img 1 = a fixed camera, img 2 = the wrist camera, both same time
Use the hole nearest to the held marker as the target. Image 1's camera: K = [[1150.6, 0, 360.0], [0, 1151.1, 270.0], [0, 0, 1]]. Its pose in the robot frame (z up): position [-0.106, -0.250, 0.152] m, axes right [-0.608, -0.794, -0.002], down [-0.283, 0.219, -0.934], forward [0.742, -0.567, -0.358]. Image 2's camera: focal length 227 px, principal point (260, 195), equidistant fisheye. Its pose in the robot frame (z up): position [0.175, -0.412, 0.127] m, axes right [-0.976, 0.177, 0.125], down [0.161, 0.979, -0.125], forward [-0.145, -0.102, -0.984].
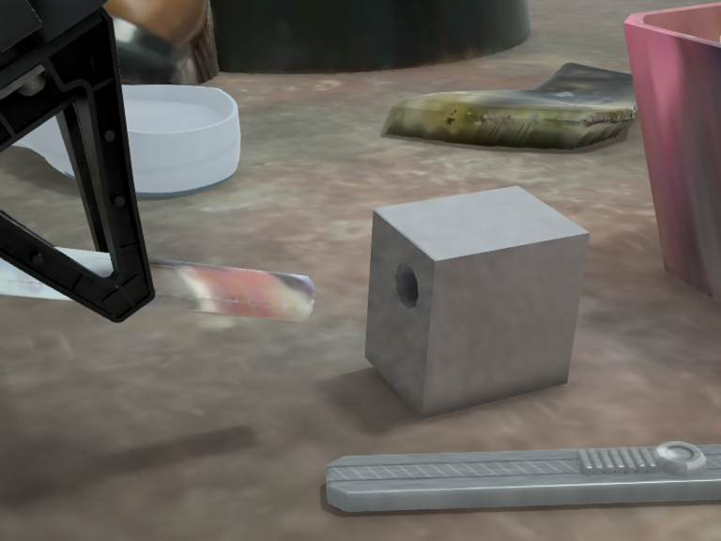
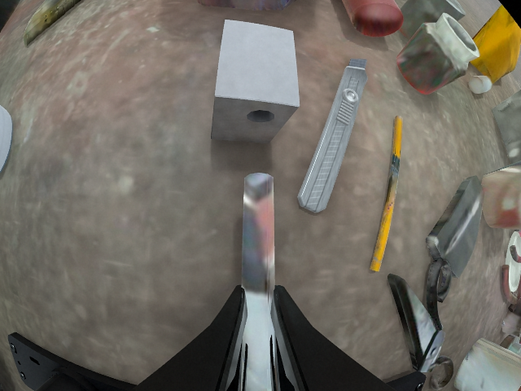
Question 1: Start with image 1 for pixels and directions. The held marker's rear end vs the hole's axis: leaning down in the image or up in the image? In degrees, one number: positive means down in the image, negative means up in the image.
-15.0
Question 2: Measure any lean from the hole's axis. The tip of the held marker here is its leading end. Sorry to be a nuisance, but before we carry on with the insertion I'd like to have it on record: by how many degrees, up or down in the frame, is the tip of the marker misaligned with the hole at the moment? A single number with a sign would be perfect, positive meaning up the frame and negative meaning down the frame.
-15.0°
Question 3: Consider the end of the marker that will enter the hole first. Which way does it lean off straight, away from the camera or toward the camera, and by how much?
Away from the camera, 4.9°
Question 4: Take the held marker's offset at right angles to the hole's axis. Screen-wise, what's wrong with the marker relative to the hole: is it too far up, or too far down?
It's too far up on the screen.
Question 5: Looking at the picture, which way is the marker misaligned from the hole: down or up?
Up
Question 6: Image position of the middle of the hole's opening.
(406, 285)
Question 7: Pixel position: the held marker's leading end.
(304, 299)
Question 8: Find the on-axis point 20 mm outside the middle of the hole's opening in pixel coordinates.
(349, 296)
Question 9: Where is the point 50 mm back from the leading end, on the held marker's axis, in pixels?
(144, 282)
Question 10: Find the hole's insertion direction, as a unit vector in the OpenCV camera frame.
[0.89, -0.16, 0.42]
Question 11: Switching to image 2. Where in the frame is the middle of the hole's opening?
(260, 116)
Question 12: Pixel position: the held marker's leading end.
(259, 179)
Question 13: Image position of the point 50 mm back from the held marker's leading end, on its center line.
(258, 286)
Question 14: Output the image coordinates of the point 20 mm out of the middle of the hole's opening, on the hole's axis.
(260, 151)
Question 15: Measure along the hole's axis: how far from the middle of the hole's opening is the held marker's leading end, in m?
0.0347 m
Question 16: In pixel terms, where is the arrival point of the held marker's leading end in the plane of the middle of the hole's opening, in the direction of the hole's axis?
(259, 115)
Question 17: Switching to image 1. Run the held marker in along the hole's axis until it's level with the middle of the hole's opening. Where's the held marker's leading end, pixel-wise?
(405, 280)
